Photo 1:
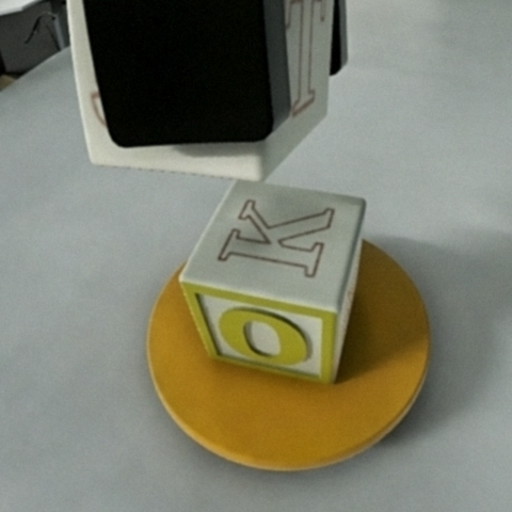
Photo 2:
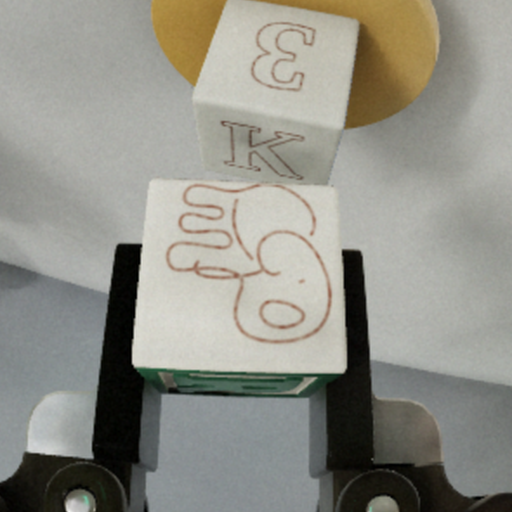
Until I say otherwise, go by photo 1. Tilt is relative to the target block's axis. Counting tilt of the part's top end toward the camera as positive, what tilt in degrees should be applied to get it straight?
12°

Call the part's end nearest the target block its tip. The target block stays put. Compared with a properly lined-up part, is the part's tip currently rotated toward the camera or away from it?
The tip is rotated 12° toward the camera.

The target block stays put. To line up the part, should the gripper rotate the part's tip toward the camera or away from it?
Rotate the tip 12° away from the camera.

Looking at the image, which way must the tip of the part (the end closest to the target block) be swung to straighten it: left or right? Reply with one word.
right

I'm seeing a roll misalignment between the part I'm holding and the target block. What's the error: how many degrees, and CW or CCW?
3° CW

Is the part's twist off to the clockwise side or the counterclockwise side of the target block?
clockwise

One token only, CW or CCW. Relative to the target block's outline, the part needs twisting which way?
CCW

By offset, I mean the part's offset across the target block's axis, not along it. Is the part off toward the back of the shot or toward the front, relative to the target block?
Toward the back

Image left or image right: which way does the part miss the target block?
Image left
